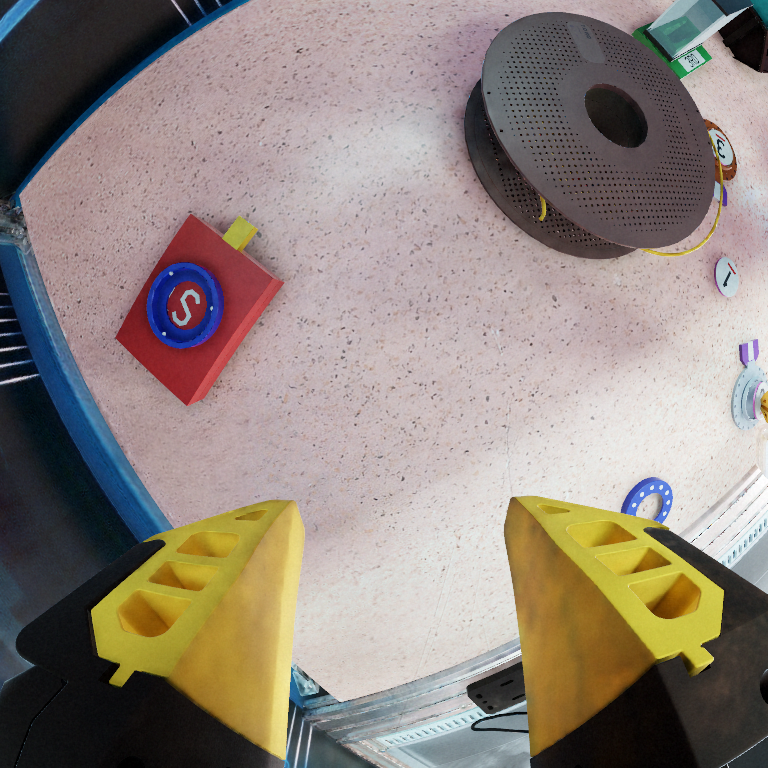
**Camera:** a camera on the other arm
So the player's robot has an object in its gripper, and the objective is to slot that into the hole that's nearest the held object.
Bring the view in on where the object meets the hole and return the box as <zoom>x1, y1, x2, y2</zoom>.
<zoom>668, 340, 768, 440</zoom>
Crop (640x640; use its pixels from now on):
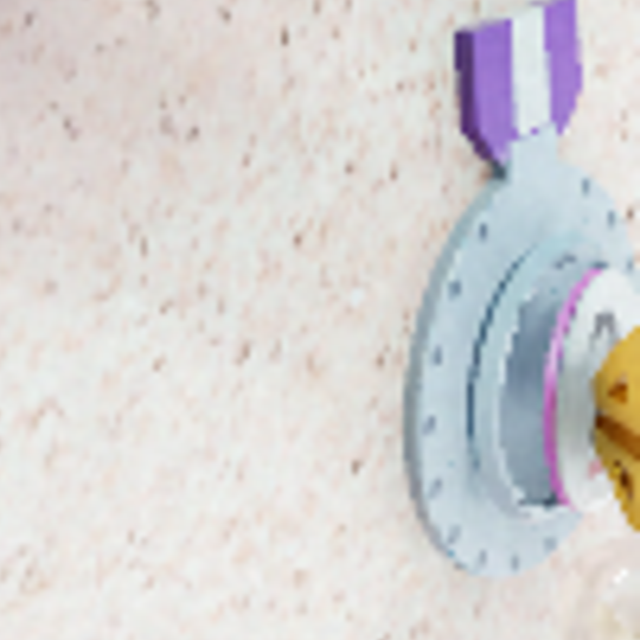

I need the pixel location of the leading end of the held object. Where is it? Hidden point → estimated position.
[587, 388]

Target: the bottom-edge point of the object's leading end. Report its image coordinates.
[570, 508]

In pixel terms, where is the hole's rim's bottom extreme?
[540, 506]

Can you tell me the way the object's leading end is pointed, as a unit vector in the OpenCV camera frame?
[-0.16, -0.08, 0.98]

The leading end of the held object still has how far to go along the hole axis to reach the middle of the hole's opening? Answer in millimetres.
5.0 mm

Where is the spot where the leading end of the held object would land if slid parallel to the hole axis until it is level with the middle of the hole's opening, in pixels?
[567, 383]

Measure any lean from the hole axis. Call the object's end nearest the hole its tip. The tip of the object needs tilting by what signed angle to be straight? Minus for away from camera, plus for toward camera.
-9°

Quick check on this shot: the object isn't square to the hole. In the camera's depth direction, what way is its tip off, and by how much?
Toward the camera, 9°

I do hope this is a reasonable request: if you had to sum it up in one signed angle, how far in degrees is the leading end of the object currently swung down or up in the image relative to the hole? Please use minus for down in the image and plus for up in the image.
-6°

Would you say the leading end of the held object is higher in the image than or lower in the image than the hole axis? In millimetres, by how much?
0.1 mm lower
